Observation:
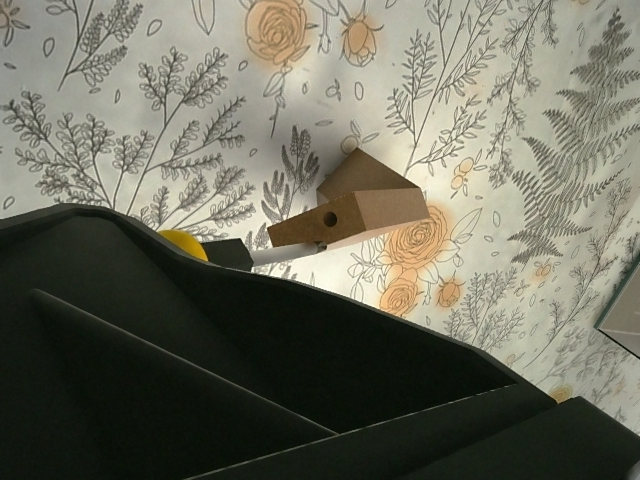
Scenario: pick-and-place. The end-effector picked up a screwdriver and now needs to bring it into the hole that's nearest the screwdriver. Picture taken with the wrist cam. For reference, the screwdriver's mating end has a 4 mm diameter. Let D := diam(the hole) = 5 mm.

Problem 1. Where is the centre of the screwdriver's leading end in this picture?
(326, 245)
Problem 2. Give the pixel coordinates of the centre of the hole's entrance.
(330, 219)
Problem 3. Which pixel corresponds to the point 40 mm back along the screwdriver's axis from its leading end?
(247, 259)
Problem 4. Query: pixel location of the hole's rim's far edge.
(323, 220)
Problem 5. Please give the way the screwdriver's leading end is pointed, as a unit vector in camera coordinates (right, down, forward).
[0.49, -0.08, 0.87]
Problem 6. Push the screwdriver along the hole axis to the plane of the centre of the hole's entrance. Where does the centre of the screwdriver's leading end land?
(331, 244)
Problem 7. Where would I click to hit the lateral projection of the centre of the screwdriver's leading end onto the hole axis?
(325, 220)
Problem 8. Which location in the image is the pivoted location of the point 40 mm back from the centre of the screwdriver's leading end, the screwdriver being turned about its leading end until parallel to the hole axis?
(246, 263)
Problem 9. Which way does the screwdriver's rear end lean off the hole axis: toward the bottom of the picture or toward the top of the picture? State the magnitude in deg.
Up, 1°
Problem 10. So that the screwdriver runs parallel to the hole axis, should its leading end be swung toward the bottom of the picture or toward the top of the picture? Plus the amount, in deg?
Up, 1°
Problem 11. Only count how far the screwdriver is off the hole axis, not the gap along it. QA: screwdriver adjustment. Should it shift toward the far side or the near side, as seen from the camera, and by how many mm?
Near side, 1.4 mm
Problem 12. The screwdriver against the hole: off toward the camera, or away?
away
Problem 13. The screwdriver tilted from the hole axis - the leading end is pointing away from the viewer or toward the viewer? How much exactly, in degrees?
Away, 1°
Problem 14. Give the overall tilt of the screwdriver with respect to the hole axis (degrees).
2°
